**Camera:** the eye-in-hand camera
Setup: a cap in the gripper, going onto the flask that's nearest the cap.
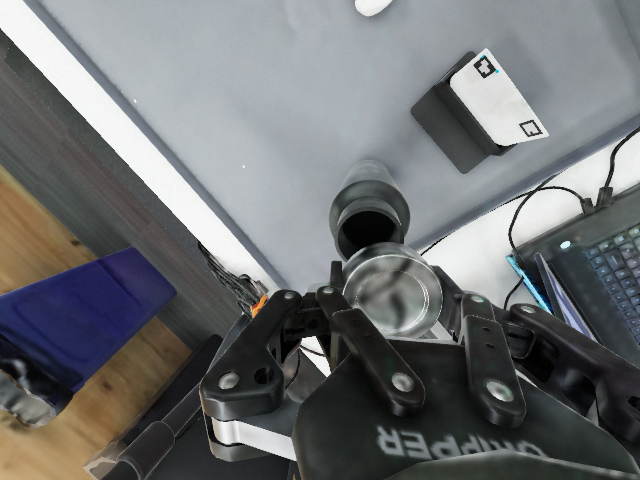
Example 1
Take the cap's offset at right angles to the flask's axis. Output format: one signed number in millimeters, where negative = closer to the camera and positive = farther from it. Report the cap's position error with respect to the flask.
20.6
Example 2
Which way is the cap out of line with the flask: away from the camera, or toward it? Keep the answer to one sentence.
It is out of line away from the camera.
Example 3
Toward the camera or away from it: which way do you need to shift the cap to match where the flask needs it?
Toward
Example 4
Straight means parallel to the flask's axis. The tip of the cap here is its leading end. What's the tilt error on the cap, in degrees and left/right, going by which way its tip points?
6° left
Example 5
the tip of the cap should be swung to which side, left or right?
right
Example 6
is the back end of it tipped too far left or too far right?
right
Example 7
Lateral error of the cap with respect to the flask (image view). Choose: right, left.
Right
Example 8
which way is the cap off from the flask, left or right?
right
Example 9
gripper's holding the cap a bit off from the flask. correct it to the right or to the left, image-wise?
to the left
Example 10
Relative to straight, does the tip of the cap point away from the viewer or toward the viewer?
away
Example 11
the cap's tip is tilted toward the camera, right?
no
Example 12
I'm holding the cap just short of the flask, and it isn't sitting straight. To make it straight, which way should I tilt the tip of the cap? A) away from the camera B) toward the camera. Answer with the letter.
B
